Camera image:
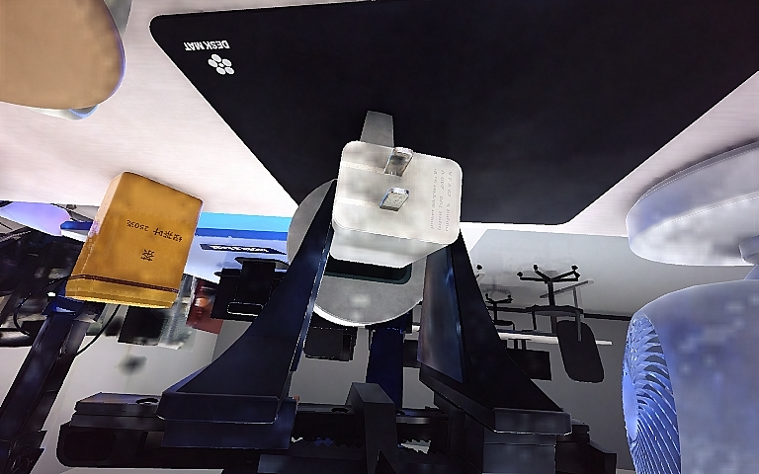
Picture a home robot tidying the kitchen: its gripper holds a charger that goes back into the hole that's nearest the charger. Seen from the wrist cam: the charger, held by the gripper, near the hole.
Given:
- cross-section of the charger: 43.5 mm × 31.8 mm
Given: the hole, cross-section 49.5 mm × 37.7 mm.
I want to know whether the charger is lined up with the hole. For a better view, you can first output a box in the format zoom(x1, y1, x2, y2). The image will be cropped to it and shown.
zoom(250, 80, 520, 350)
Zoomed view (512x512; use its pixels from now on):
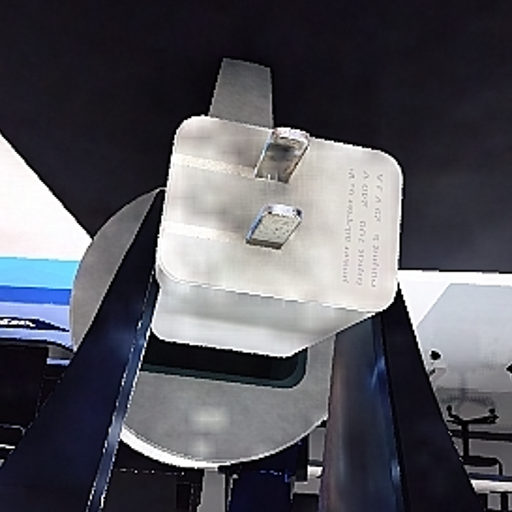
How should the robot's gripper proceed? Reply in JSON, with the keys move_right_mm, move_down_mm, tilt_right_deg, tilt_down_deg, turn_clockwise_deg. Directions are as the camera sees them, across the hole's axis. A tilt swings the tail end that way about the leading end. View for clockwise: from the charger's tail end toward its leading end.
{"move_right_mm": -1.3, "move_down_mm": 2.4, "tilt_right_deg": 2, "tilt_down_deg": -5, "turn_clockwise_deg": -1}
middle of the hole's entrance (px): (222, 310)
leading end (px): (231, 295)
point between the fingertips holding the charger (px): (264, 225)
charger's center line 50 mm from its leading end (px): (268, 240)
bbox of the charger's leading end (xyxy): [147, 230, 308, 360]
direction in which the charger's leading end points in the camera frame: [-0.17, 0.22, 0.96]
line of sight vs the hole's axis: 19 degrees
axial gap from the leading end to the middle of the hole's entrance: 8.0 mm
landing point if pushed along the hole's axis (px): (226, 303)
